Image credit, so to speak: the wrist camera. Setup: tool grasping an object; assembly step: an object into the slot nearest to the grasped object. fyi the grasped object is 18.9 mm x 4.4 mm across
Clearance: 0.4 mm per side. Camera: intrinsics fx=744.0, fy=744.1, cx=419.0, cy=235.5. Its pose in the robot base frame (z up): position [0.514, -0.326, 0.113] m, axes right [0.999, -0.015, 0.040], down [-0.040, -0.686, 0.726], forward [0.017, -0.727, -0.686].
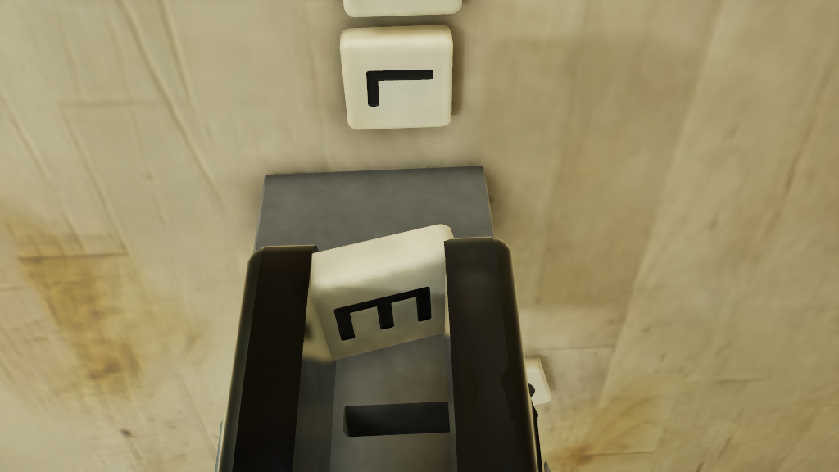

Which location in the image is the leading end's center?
(383, 334)

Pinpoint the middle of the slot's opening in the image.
(409, 418)

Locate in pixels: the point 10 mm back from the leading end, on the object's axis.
(377, 296)

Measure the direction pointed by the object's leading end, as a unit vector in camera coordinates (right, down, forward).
[0.03, 0.56, 0.83]

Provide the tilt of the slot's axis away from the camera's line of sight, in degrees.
30

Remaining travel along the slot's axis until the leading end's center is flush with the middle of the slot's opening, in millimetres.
21.4 mm

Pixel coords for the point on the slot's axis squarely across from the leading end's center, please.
(405, 333)

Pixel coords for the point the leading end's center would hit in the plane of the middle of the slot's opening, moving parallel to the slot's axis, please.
(390, 419)

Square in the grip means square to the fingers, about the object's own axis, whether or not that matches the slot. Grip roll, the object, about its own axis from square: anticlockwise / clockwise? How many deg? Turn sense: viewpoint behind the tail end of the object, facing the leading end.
13 deg anticlockwise

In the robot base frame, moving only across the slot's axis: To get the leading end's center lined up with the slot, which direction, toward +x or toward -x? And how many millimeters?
2.8 mm +x

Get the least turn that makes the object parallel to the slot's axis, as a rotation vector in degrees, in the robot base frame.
[-9, 0, -1]

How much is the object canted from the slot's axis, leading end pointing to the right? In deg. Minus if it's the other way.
1

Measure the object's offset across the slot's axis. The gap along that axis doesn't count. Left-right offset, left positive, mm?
2.8 mm

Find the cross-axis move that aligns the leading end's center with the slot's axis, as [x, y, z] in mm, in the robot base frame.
[2.8, 0.0, 0.0]

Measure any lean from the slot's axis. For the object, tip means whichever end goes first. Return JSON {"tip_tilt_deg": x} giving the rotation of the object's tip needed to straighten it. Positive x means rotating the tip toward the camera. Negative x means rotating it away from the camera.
{"tip_tilt_deg": 9}

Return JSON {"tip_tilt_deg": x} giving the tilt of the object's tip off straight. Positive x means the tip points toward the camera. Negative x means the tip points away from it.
{"tip_tilt_deg": -9}

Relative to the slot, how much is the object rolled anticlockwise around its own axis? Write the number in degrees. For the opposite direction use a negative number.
12

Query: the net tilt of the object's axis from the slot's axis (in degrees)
9
